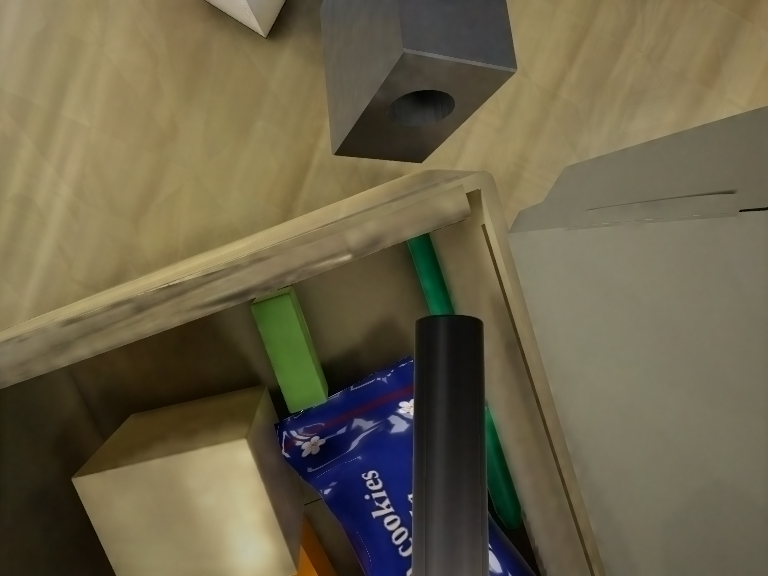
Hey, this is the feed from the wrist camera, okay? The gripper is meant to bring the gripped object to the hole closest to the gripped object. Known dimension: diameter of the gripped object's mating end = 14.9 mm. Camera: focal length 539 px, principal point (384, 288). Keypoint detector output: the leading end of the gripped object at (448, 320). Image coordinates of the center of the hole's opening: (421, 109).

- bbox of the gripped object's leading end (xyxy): [414, 313, 483, 327]
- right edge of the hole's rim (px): (455, 103)
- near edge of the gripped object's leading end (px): (448, 313)
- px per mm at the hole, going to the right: 4.2
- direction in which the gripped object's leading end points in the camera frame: [0.03, -0.96, 0.26]
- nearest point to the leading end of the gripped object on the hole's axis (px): (447, 322)
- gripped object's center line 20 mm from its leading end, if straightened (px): (460, 414)

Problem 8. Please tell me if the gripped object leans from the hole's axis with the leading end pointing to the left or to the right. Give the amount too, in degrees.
7 degrees right

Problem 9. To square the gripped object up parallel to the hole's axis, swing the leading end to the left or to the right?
left

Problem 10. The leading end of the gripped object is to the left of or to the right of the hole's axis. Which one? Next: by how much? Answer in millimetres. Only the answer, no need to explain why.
0.3 mm right

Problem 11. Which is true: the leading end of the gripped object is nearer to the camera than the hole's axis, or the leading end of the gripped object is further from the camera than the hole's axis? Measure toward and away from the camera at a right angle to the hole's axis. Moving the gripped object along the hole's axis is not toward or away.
nearer

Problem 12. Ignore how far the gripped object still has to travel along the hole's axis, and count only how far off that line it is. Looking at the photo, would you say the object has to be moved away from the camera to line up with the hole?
Yes

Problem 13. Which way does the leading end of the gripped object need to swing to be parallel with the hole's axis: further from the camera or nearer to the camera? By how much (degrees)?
4 degrees nearer

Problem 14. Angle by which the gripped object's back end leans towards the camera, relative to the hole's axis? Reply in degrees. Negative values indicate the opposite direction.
+4
